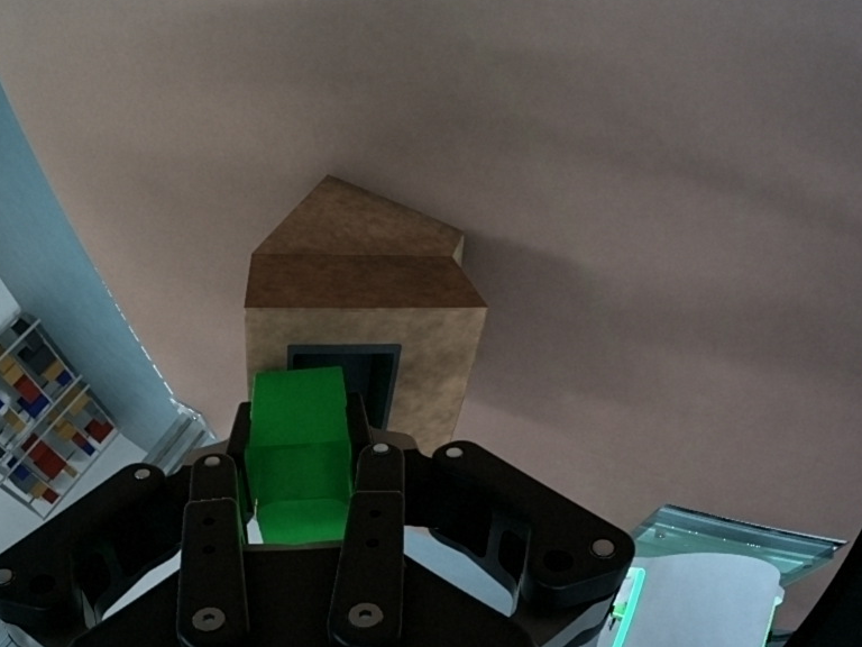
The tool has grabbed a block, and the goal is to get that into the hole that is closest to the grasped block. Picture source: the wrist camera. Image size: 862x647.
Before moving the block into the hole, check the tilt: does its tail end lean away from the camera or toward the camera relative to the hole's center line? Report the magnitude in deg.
toward, 1°
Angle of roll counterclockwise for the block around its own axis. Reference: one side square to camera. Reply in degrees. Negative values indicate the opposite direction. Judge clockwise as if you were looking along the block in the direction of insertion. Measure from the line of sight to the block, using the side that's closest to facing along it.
3
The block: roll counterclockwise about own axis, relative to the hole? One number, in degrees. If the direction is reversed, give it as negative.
6
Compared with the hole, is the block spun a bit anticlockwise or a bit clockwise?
anticlockwise
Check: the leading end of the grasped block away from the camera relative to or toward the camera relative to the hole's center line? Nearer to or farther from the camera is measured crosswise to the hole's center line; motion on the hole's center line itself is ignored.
away
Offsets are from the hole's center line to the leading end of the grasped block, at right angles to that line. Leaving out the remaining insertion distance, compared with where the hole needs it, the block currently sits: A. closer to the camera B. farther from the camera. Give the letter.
B
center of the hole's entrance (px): [337, 422]
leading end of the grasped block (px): [304, 431]
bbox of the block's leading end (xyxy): [254, 365, 346, 482]
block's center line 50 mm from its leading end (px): [308, 536]
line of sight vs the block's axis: 45°
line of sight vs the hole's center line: 45°
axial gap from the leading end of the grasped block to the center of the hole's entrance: 1.7 mm
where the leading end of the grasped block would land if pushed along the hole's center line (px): [304, 428]
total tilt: 1°
